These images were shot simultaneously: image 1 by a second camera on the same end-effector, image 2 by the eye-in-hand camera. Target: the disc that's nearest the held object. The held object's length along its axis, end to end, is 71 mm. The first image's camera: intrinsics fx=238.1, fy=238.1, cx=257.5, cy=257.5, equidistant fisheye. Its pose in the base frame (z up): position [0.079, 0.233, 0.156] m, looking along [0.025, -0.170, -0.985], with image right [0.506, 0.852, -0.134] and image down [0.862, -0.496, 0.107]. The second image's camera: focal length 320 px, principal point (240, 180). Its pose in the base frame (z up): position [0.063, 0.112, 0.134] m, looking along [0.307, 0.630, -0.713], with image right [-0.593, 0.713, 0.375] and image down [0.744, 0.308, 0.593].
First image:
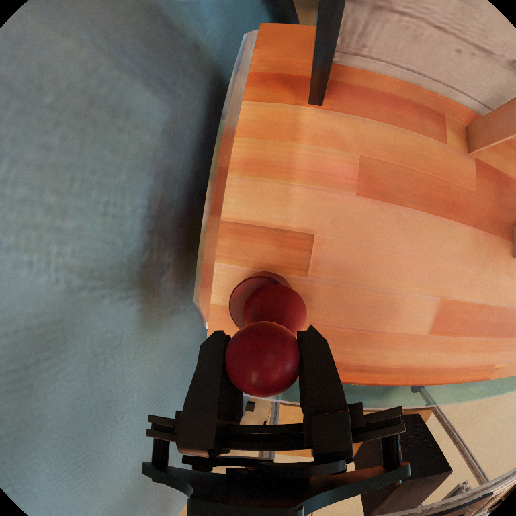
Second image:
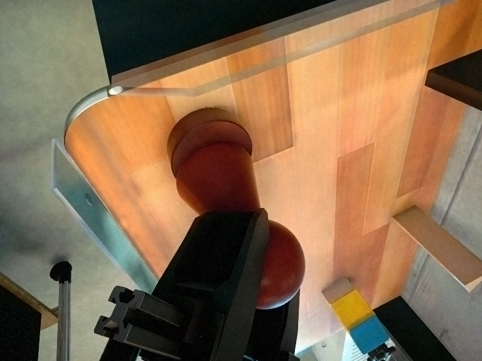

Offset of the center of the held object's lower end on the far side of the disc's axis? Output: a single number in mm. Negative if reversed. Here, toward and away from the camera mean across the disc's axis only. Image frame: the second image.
9.2

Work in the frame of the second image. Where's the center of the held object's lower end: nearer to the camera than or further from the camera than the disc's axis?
Further
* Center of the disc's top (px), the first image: (260, 308)
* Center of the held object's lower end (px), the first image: (275, 314)
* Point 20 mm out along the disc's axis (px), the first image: (255, 319)
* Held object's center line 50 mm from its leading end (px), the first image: (265, 353)
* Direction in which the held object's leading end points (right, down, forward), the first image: [0.15, -0.11, 0.98]
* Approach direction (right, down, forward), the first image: [0.13, -0.11, 0.99]
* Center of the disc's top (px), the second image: (214, 159)
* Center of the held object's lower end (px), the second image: (215, 176)
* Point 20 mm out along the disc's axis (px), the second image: (229, 185)
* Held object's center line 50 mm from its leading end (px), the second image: (256, 253)
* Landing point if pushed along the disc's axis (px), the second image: (215, 175)
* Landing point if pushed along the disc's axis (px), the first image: (275, 313)

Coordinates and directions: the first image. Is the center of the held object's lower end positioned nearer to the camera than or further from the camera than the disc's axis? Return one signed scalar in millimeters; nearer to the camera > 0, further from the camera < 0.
-0.8

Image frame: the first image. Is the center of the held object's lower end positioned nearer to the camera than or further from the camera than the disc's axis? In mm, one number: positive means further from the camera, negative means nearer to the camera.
0.8
